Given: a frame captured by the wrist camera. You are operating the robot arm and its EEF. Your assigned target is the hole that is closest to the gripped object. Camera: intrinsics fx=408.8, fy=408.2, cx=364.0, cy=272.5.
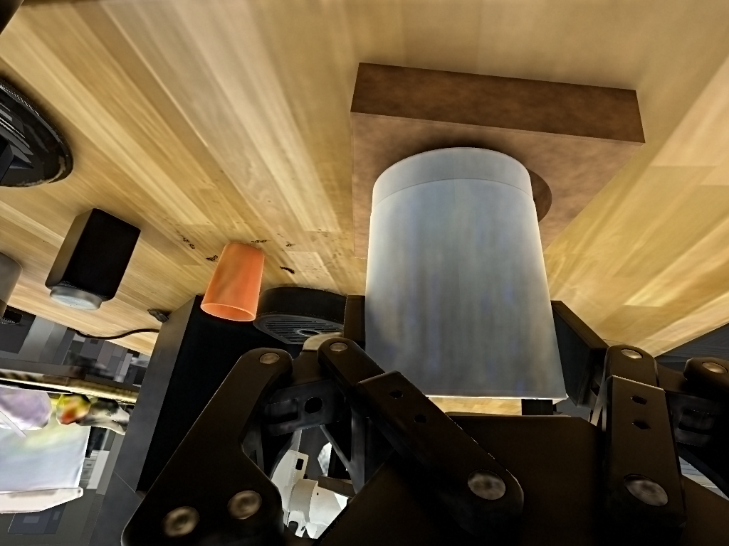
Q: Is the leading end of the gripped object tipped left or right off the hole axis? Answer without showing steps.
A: left
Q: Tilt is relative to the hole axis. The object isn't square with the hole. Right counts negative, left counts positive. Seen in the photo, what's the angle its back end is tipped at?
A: -5°
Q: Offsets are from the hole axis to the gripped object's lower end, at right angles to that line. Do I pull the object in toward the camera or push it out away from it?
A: Push it out away from the camera, 21 mm.
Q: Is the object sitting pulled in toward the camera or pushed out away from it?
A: Pulled in toward the camera, 21 mm.
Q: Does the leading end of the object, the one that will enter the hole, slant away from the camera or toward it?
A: toward
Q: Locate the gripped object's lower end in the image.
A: (448, 189)
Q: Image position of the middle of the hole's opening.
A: (471, 207)
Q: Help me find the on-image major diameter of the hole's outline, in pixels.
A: 153 px
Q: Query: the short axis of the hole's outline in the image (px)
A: 83 px
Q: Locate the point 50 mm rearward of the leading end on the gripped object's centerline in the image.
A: (453, 305)
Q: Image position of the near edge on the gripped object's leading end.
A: (448, 145)
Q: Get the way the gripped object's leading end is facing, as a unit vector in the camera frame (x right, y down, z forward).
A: [0.02, -0.96, 0.29]
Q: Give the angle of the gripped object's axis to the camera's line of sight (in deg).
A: 62°
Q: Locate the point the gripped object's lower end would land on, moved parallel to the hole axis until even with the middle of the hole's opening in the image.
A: (449, 179)
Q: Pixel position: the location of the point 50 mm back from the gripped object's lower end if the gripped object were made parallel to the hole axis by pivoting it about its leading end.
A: (442, 300)
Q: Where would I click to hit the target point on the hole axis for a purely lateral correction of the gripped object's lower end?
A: (471, 216)
